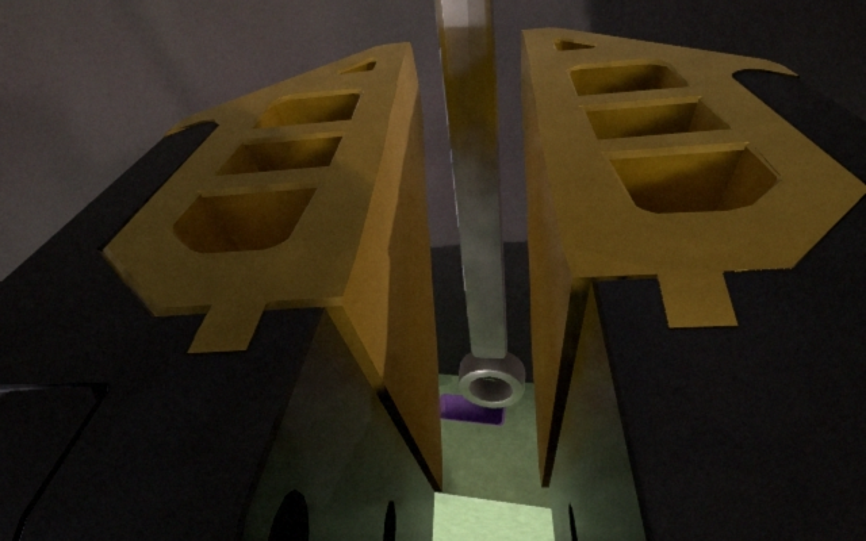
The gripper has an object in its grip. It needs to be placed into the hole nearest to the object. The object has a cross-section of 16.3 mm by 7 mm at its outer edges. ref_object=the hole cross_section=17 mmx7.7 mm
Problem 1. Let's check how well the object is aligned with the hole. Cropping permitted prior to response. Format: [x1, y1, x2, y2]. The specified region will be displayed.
[320, 190, 670, 540]
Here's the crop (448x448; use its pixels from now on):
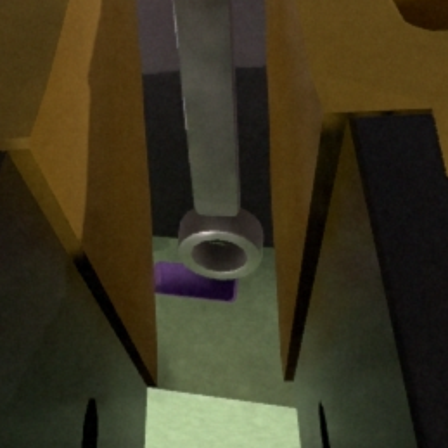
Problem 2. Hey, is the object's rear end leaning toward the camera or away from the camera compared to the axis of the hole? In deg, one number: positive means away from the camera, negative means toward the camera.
-1
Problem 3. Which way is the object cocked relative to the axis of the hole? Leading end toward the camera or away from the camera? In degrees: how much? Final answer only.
Away, 1°
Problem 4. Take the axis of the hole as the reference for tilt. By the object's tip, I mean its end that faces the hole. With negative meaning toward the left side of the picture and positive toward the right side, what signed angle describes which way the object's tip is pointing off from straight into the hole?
+2°
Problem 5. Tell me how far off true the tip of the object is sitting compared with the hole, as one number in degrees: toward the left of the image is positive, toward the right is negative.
-2°
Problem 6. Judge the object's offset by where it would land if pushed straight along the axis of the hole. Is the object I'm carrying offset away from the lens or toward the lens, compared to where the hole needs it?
It's offset toward the lens.
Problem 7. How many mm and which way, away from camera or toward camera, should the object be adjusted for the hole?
3.4 mm away from the camera.
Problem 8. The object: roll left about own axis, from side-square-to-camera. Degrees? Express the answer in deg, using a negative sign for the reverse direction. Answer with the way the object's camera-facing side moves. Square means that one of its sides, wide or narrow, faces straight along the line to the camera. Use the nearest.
7
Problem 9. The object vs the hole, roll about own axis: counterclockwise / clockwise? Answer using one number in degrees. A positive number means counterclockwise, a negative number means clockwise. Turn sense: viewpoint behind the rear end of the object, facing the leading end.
2
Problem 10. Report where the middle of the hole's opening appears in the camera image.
(194, 281)
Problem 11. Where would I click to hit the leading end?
(221, 266)
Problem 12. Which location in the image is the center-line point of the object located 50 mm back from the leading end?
(208, 80)
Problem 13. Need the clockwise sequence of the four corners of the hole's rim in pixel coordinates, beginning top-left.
(158, 262), (236, 270), (232, 301), (152, 292)
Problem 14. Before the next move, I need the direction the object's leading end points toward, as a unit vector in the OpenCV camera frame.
[0.11, 0.72, 0.68]
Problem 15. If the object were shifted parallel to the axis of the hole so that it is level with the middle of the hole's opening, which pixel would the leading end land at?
(222, 295)
